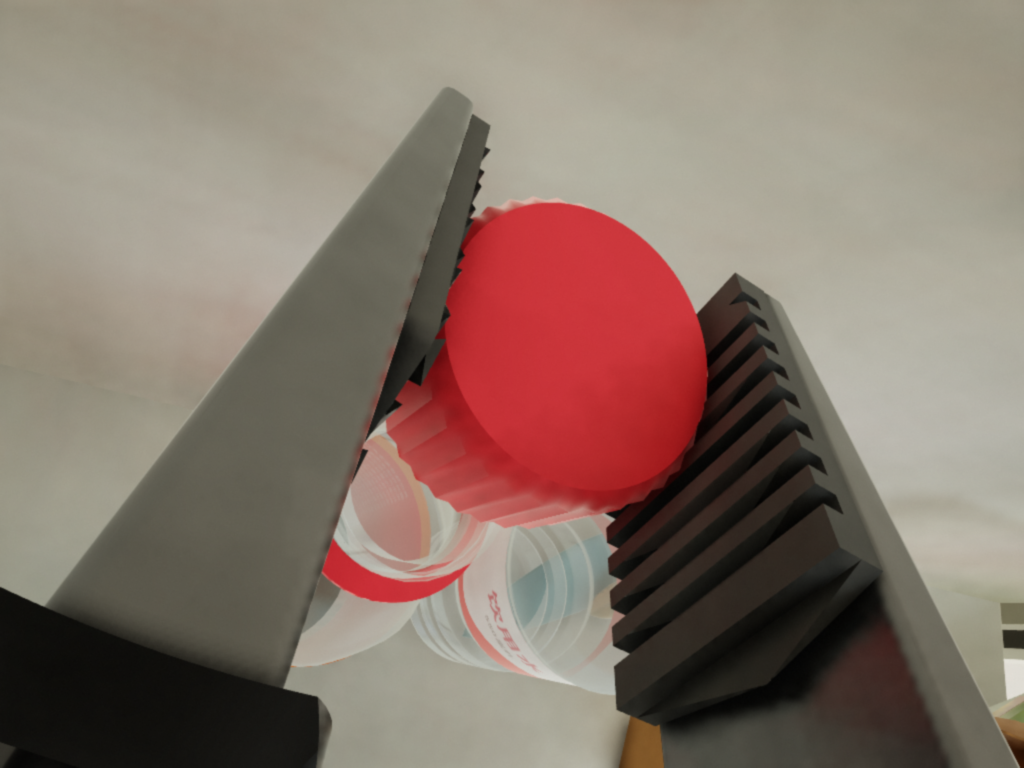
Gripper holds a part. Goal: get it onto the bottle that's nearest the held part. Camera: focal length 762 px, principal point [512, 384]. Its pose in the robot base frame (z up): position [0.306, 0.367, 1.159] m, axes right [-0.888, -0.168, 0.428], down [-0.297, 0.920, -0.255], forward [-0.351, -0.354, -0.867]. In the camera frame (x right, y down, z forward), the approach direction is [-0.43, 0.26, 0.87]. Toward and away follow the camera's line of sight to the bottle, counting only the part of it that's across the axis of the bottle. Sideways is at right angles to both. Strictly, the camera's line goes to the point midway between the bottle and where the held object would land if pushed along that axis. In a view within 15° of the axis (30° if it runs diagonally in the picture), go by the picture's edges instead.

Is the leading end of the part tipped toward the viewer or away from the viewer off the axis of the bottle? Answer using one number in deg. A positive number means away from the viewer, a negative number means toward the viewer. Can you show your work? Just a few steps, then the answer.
Leading end at [509, 387]
10 mm back along its center line: [552, 360]
If it were straight, that would be at [552, 362]
The difference has a component of 0.6 px away from the viewer
At about 8.66 px/mm, that's 0.6 / 8.66 = 0.1 mm
Its tail end leans asin(0.1 / 10) = 1° that way, so its leading end points toward the viewer
Answer: -1

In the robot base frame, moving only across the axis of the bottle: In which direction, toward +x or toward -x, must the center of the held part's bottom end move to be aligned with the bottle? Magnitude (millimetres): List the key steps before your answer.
Move toward the bottom of the picture ≈ 6.0 mm, along [-0.65, 0.76, 0.00]
Move away from the viewer ≈ -1.6 mm, along [-0.76, -0.65, 0.00]
x: 6.0 × -0.65 + -1.6 × -0.76 = -2.7 mm
Answer: 2.7 mm -x

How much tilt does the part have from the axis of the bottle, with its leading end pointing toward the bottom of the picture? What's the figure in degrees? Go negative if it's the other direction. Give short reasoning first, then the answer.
Leading end at [509, 387]
10 mm back along its center line: [552, 360]
If it were straight, that would be at [552, 362]
The difference has a component of 1.1 px toward the top of the picture
At about 10.33 px/mm, that's 1.1 / 10.33 = 0.1 mm
Its tail end leans asin(0.1 / 10) = 1° that way, so its leading end points toward the bottom of the picture
Answer: +1

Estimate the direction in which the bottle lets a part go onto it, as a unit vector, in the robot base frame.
[0.00, 0.00, -1.00]

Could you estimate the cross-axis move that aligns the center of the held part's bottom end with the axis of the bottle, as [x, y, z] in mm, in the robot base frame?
[-2.7, 5.6, 0.0]

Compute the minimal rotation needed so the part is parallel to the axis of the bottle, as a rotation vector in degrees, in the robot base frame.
[-1, 0, 0]
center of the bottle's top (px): [428, 484]
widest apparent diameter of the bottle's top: 180 px
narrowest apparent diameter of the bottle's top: 168 px
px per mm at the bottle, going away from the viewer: 6.7
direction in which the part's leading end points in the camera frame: [-0.43, 0.27, 0.86]
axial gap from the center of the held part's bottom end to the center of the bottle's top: 30.3 mm
